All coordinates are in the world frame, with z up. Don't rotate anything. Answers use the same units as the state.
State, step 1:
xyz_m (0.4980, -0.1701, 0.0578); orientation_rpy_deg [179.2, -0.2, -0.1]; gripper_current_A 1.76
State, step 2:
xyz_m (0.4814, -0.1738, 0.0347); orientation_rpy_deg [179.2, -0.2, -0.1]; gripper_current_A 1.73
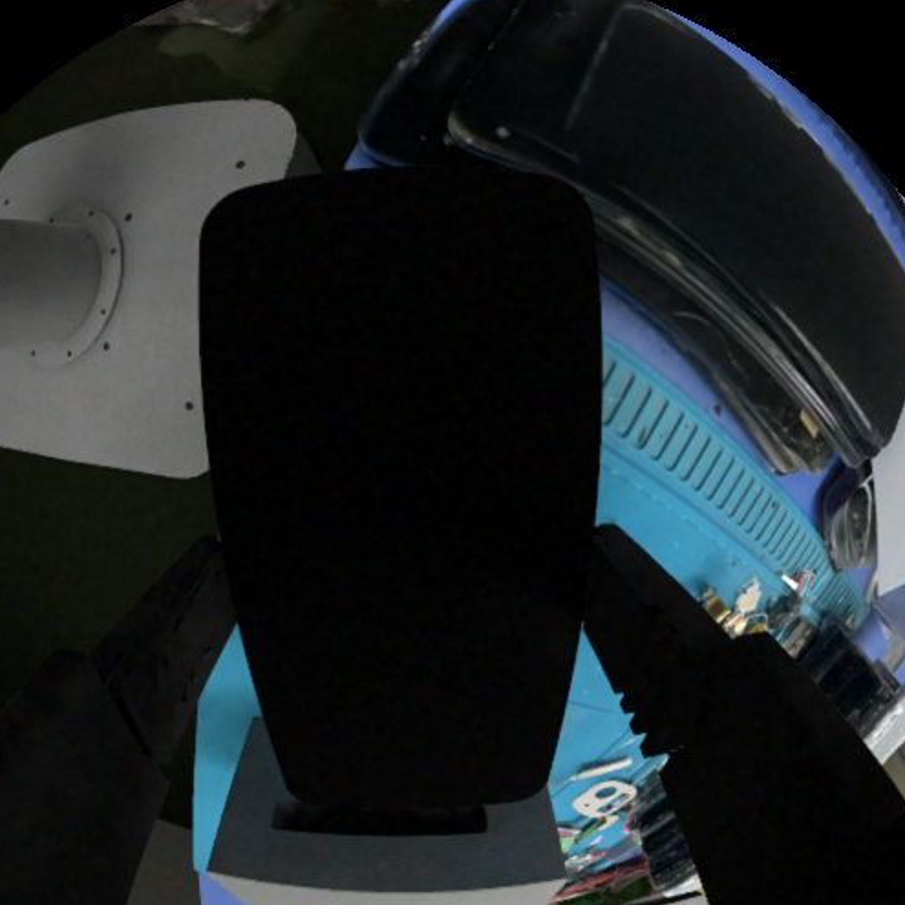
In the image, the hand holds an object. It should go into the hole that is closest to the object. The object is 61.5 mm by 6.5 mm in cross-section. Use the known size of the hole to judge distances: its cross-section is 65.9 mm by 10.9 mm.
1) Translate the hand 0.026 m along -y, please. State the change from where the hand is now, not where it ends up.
(0.0000, -0.0260, 0.0000)
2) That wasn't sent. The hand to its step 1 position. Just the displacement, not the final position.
(0.0166, 0.0037, 0.0231)
